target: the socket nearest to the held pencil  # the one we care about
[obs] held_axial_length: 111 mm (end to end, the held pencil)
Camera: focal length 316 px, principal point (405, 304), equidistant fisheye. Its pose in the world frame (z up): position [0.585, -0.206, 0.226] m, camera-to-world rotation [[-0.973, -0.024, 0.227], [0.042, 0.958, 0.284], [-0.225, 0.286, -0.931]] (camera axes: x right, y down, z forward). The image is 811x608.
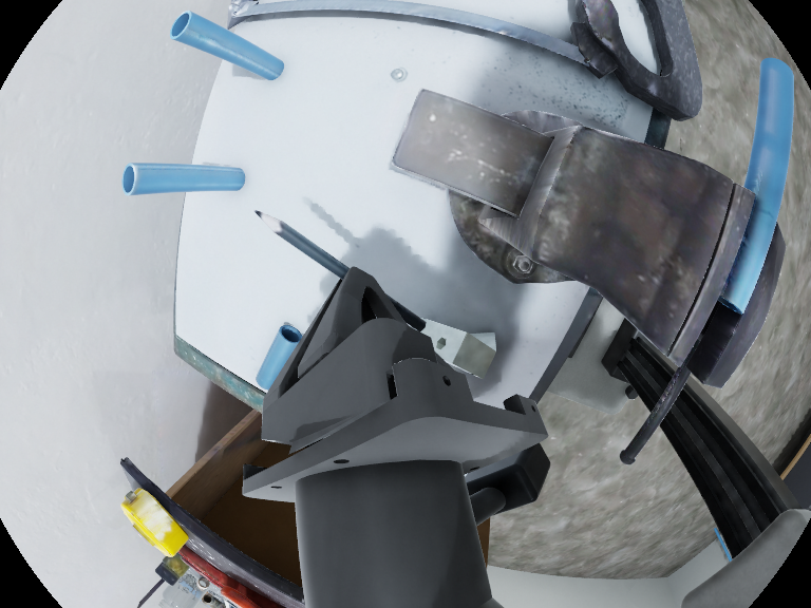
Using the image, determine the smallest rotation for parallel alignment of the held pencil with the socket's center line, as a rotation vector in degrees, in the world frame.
[-5, -5, 0]
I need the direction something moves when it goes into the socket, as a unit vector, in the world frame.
[-0.58, 0.61, -0.54]
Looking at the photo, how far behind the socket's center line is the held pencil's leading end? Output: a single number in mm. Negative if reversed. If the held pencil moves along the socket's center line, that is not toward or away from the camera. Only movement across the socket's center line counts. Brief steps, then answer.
Leading end at (422, 326), socket at (441, 343)
Gap along the axis ≈ 20.9 mm
Pushed straight in, it lands at (445, 340)
Its miss has a component of 1.5 px toward the viewer
Scale that way ≈ 1.09 px/mm
Offset = 1.5 / 1.09 = 1.4 mm
Answer: -1.4
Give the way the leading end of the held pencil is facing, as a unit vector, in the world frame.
[-0.62, 0.65, -0.44]
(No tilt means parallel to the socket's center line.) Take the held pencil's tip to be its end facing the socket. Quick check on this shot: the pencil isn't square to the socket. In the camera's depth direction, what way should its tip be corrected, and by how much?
Away from the camera, 6°
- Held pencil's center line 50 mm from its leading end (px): (352, 278)
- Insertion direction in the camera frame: [0.71, 0.44, 0.55]
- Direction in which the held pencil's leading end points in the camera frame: [0.73, 0.52, 0.45]
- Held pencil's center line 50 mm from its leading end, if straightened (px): (353, 285)
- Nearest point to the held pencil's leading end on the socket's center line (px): (418, 330)
